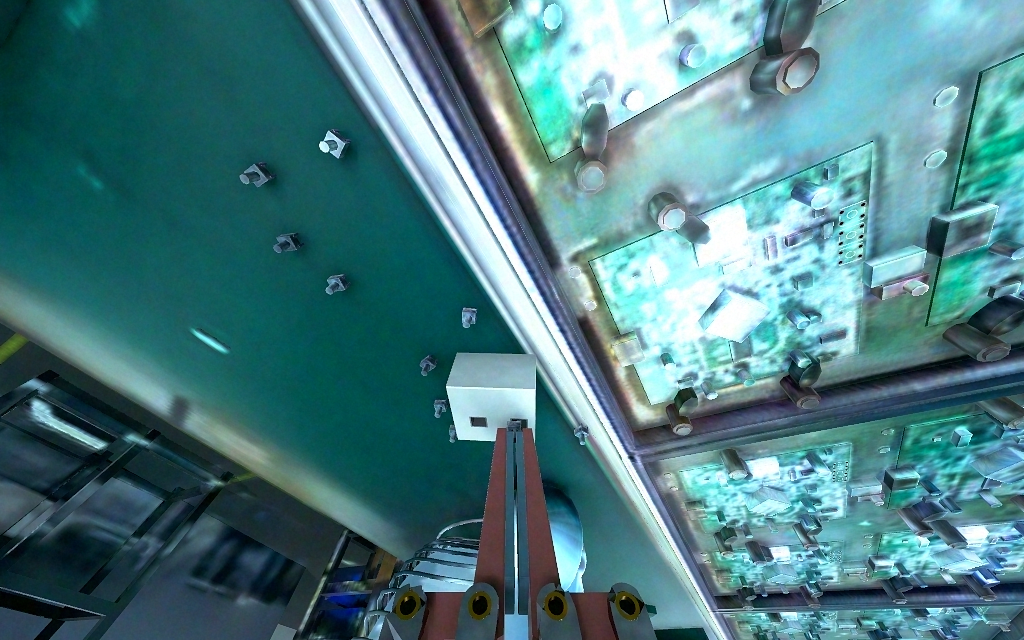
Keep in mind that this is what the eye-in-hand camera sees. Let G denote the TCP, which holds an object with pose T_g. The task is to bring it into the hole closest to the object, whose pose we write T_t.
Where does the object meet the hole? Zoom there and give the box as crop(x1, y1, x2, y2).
crop(470, 370, 570, 470)
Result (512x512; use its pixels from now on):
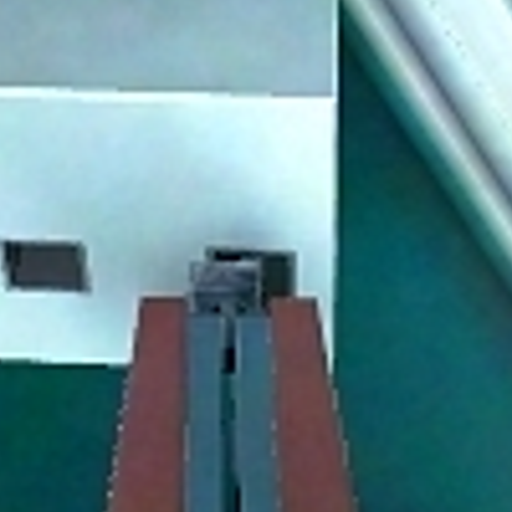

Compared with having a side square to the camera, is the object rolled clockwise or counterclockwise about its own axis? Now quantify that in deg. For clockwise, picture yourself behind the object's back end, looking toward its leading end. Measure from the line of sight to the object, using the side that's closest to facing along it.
Unclear from this view: somewhere between 8° clockwise and 21° counterclockwise. I'd look again from closer, or from another side.
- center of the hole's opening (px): [251, 275]

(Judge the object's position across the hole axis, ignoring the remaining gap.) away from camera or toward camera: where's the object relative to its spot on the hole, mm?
toward camera, 2.4 mm

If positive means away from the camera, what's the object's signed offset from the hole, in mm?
-2.4 mm
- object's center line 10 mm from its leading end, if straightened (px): [221, 368]

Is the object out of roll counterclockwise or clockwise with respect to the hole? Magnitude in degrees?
Can't tell exactly from this view: probably between 1° counterclockwise and 30° counterclockwise. I'd look again from closer, or from another side.
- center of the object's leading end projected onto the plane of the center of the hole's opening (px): [231, 257]
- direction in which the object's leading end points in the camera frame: [0.02, -0.42, 0.91]

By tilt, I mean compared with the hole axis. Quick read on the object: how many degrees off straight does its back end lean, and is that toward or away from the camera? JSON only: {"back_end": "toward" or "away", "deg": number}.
{"back_end": "toward", "deg": 11}

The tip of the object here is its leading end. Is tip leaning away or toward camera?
away

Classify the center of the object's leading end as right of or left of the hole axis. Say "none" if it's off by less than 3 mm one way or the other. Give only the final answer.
none

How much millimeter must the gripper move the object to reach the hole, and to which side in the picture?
2.1 mm to the right
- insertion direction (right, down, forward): [0.08, -0.58, 0.81]
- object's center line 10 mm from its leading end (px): [228, 355]

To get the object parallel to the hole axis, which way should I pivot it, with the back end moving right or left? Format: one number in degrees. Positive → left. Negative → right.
3

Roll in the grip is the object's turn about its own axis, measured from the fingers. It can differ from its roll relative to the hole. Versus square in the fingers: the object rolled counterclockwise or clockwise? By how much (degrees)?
Unclear from this view: somewhere between 10° clockwise and 19° counterclockwise. A closer look or another angle would help.
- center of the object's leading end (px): [230, 274]
